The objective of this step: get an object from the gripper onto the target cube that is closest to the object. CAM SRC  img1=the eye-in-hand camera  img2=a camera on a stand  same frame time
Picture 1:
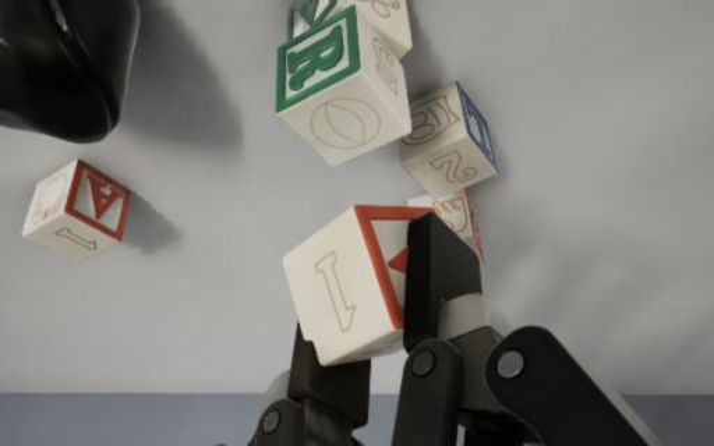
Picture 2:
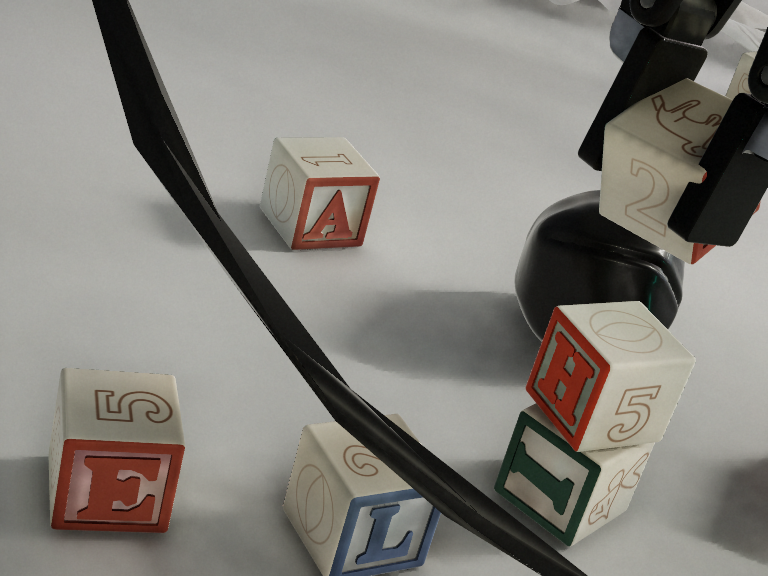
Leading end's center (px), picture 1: (357, 231)
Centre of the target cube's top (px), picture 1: (345, 124)
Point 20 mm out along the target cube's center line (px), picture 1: (348, 176)
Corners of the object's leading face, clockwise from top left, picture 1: (278, 257), (353, 202), (436, 205), (360, 254)
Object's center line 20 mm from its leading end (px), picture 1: (381, 304)
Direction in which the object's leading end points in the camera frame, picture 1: [-0.30, -0.90, 0.32]
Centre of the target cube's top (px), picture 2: (626, 331)
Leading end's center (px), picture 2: (678, 212)
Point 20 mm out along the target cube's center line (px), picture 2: (649, 271)
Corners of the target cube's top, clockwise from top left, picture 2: (553, 303), (640, 298), (699, 358), (610, 366)
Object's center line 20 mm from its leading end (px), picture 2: (684, 153)
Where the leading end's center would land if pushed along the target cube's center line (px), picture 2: (630, 335)
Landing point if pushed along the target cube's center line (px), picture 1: (350, 121)
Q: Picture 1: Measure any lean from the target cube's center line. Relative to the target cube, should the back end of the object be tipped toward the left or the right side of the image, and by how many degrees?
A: Toward the left side, 14.3 degrees
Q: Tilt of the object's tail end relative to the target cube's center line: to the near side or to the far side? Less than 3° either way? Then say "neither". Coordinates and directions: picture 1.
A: Far side
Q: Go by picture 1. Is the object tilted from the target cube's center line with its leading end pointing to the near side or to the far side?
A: Near side
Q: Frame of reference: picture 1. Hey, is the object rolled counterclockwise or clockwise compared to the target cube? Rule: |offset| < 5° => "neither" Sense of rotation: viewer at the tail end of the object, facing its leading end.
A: Counterclockwise
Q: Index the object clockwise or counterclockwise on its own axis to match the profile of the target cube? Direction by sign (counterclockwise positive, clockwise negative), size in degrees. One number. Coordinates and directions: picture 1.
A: -19.9
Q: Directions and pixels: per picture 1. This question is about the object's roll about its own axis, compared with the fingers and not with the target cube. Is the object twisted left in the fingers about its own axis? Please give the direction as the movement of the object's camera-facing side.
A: Yes
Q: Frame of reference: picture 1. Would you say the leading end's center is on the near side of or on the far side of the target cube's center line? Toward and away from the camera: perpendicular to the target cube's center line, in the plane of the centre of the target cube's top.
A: Near side
